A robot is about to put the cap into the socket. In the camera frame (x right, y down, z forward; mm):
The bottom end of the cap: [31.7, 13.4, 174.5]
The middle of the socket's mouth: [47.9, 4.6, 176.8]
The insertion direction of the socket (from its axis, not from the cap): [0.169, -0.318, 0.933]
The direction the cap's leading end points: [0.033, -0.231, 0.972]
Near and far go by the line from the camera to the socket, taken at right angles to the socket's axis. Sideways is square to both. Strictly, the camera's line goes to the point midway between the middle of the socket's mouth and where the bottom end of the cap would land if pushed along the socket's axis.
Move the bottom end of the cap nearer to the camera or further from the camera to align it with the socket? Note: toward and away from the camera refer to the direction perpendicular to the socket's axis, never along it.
nearer
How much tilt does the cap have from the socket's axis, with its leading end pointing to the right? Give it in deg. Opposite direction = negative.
-9
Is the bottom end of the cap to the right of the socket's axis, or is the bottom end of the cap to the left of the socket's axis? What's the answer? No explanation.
left
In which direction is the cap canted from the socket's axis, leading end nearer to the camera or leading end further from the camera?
further
